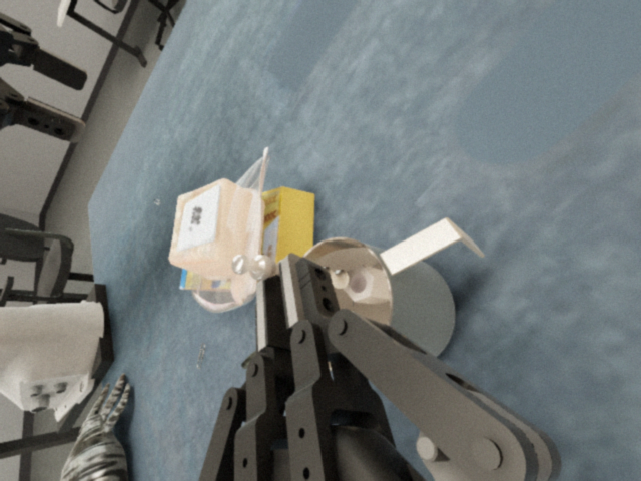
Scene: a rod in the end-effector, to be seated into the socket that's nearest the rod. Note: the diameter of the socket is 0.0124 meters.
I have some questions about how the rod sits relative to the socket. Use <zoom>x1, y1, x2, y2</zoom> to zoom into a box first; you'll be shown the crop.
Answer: <zoom>290, 230, 400, 340</zoom>
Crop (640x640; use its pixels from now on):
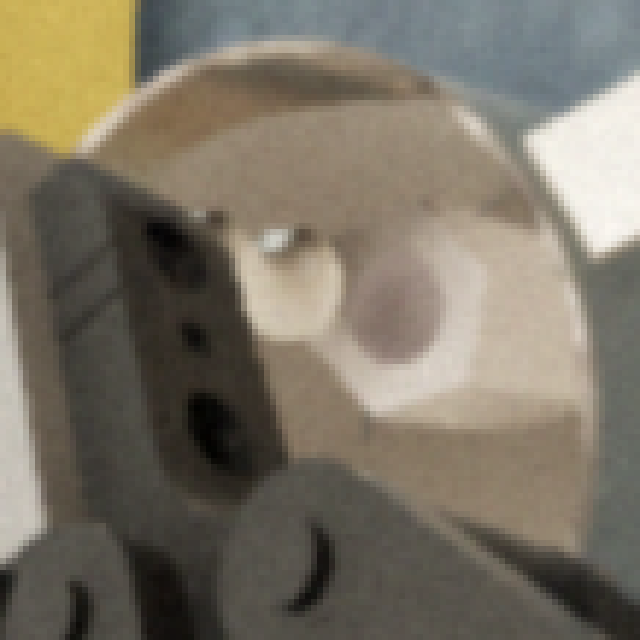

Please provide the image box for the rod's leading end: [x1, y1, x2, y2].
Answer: [255, 230, 346, 340]

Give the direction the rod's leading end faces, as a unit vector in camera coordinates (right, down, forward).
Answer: [0.61, 0.18, 0.77]

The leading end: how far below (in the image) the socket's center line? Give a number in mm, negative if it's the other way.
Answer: 0

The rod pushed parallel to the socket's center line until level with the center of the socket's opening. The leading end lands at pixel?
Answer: (365, 298)

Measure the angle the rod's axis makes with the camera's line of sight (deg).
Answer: 33.8°

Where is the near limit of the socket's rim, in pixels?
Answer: (444, 317)

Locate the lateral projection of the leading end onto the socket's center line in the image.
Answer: (330, 295)

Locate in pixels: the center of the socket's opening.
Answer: (395, 308)

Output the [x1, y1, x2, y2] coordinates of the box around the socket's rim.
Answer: [348, 251, 444, 365]

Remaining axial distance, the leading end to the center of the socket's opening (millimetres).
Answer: 13 mm

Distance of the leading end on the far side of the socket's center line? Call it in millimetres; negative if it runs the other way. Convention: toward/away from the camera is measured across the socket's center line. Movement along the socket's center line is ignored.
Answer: 4

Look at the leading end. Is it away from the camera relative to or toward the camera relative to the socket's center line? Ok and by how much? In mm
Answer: away, 4 mm

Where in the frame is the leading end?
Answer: (299, 285)
